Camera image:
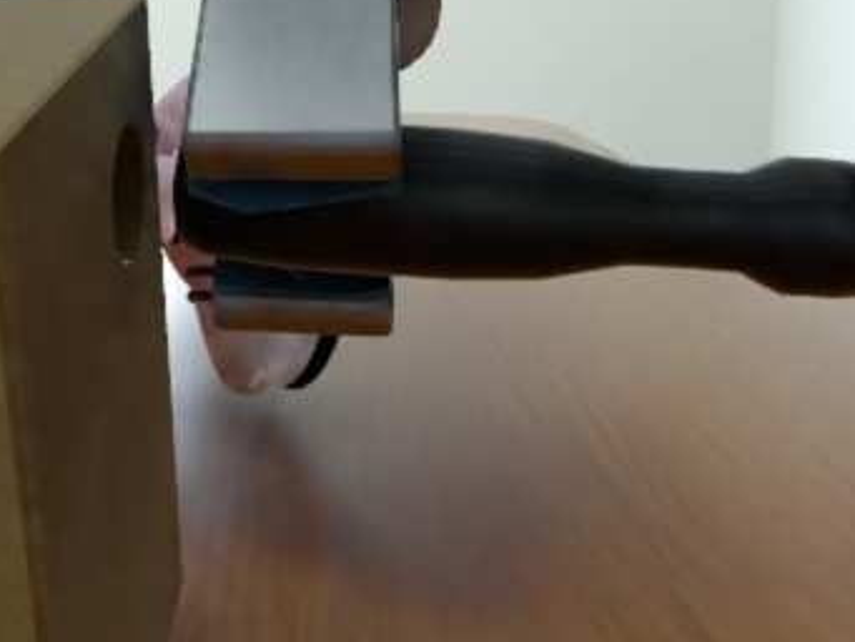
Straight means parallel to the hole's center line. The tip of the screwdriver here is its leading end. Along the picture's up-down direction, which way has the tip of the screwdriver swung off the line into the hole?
Upward

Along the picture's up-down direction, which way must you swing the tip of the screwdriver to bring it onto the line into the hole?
Downward

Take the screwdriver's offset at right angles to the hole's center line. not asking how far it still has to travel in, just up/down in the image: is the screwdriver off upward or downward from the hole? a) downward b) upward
b

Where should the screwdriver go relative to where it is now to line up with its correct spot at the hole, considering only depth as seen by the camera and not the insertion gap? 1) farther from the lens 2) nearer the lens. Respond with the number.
1

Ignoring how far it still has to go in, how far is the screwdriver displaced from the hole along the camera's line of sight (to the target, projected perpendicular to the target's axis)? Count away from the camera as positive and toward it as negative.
-4.6 mm

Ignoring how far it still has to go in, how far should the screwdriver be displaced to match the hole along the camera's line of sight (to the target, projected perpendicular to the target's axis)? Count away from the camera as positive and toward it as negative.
+4.6 mm
